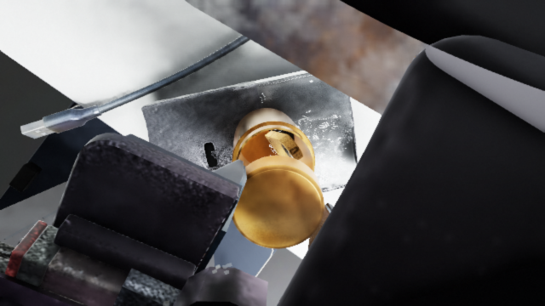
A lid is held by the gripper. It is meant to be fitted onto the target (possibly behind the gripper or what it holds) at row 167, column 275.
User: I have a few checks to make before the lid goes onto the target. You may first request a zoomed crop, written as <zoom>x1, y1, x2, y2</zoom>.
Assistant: <zoom>200, 100, 390, 290</zoom>
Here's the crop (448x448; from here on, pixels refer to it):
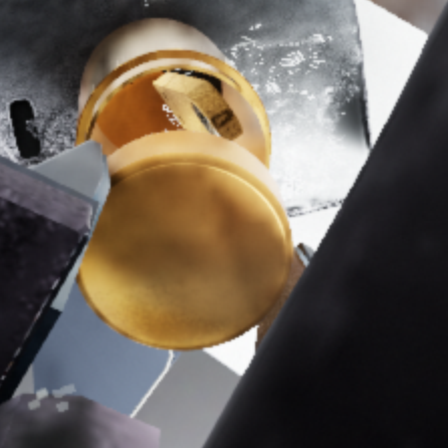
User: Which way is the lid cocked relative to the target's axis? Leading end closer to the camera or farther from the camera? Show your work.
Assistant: If it were straight, the lid would be seen about 18° from end-on
It's seen about 27° from end-on
Its rear end leans 27 - 18 = 9° farther from the camera, so its leading end points closer to the camera
So: Closer
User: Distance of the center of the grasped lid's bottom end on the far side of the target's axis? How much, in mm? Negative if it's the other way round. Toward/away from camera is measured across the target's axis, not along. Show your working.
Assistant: Leading end at (181, 227), target at (177, 157)
Gap along the axis ≈ 5.6 mm
Pushed straight on, it lands at (178, 217)
Its miss has a component of 57.2 px farther from the camera
Scale that way ≈ 5.92 px/mm
Offset = 57.2 / 5.92 = 9.7 mm
So: 9.7
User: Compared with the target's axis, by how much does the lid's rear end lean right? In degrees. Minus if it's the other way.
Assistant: -7
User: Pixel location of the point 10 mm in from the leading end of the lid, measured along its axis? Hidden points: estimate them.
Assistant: (182, 257)
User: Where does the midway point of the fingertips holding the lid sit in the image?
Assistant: (184, 220)
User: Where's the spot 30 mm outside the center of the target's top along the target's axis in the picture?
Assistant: (195, 210)
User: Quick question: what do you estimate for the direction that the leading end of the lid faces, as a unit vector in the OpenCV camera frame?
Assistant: [0.00, -0.36, 0.93]
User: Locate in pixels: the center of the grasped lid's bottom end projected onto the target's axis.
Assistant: (180, 166)
